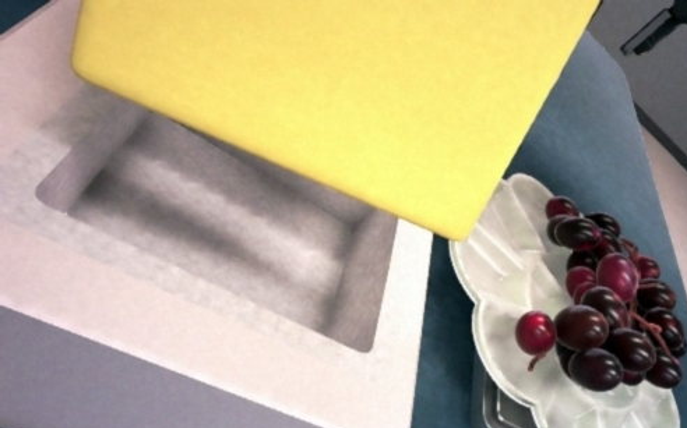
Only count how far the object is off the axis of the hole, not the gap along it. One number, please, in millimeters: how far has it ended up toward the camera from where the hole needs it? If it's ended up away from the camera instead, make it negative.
+3.4 mm
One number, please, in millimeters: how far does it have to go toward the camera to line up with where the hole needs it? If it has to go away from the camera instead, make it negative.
-3.4 mm
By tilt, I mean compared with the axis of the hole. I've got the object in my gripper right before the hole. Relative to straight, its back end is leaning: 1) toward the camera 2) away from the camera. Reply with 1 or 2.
2
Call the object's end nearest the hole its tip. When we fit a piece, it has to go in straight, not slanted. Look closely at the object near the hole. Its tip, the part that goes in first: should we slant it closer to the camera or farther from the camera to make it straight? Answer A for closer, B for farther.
B
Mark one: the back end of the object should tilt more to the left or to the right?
right
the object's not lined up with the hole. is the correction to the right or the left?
to the right
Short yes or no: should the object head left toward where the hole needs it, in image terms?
No
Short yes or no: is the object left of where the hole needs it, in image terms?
Yes
